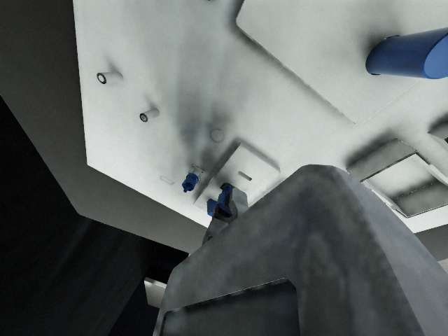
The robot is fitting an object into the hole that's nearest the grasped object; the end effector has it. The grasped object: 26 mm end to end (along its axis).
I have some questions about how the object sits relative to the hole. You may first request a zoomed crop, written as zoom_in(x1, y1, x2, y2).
zoom_in(170, 160, 270, 260)
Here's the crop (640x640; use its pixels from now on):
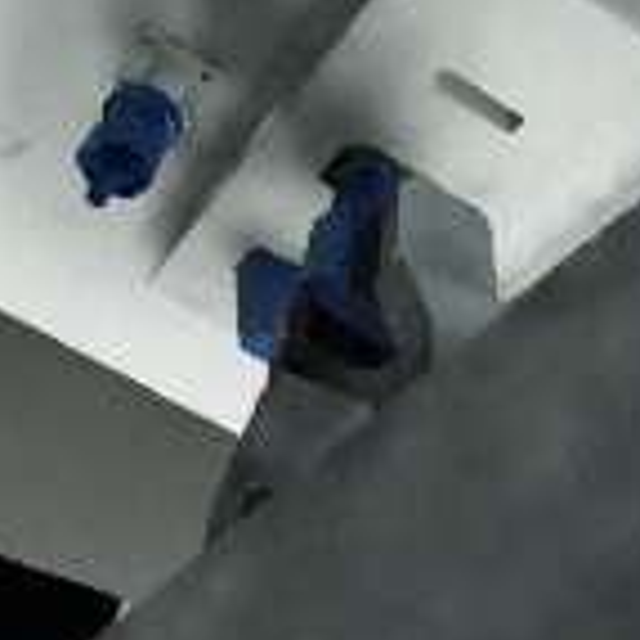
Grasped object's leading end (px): (384, 196)
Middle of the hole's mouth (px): (386, 187)
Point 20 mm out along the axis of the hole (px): (367, 271)
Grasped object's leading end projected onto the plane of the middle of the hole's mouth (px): (386, 187)
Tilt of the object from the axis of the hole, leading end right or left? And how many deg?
4 degrees left
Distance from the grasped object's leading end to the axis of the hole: 0.1 mm
